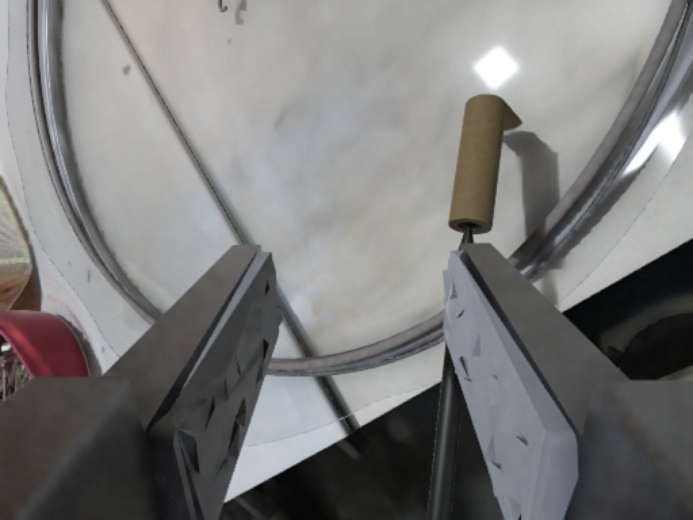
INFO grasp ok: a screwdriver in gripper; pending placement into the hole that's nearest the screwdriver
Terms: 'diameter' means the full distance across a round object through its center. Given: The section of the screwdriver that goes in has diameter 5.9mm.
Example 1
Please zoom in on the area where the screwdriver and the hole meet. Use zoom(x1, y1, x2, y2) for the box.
zoom(380, 150, 520, 290)
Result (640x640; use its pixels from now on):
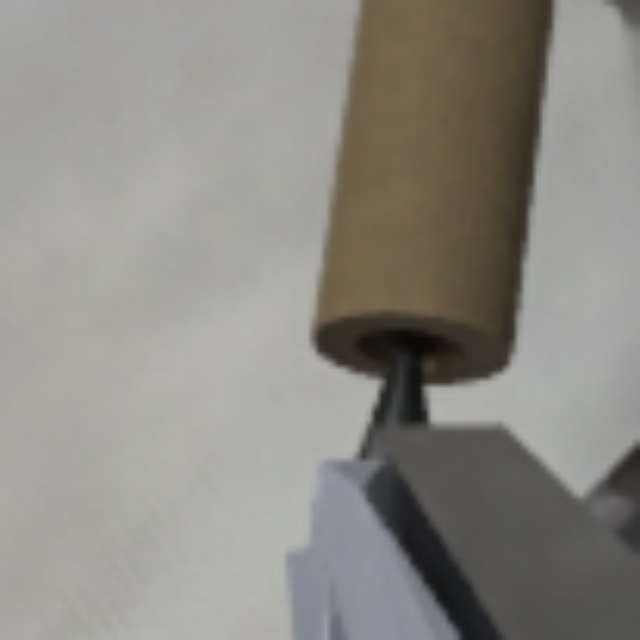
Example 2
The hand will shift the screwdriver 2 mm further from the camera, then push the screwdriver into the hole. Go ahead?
No. Swing the screwdriver's rear end 8.3° nearer to the camera, pivoting on its leading end. Then make that move, and push it straight in.
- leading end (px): [406, 354]
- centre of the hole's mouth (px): [410, 350]
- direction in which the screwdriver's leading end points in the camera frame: [0.13, -0.98, 0.12]
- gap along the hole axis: 1 mm
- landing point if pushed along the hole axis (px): [408, 338]
